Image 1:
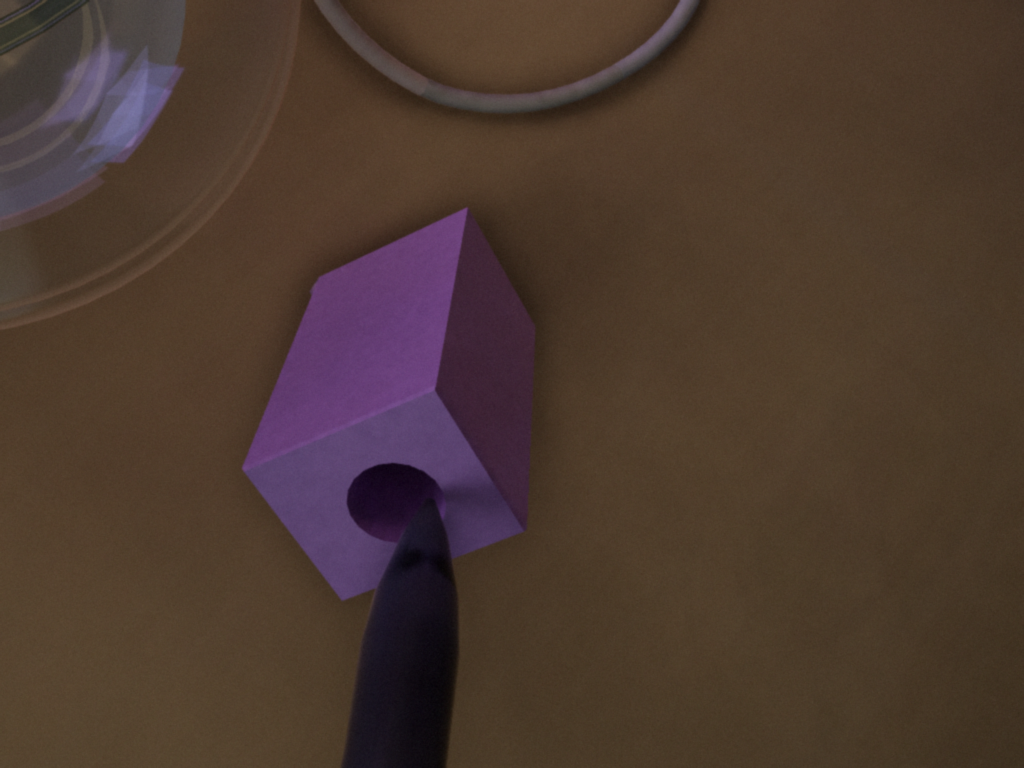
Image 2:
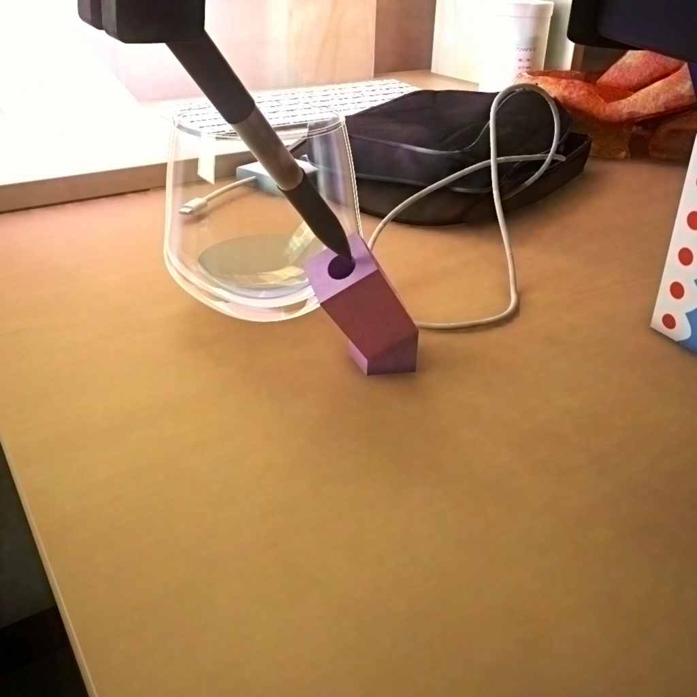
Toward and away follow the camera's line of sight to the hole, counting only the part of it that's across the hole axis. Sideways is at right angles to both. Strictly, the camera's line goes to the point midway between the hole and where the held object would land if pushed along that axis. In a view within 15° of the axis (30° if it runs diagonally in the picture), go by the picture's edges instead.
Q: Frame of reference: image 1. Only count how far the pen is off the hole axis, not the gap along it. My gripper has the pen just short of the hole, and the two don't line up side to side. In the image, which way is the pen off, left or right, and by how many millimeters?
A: Right, 4 mm
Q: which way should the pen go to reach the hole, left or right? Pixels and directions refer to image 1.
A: left
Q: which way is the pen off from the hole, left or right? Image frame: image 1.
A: right
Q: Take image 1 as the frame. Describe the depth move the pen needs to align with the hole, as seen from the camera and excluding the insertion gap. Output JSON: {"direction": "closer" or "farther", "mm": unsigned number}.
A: {"direction": "farther", "mm": 2}
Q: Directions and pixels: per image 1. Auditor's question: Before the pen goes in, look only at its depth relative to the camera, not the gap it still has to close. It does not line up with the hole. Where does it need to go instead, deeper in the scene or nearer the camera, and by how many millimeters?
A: Deeper in the scene, 2 mm
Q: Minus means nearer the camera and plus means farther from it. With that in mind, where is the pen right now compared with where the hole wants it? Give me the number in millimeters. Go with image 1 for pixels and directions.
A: -2 mm
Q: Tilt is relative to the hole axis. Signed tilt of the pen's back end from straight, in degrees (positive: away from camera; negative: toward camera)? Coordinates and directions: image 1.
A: +2°
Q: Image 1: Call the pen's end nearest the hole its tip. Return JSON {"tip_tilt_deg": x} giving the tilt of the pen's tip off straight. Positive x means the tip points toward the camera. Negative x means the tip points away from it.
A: {"tip_tilt_deg": 2}
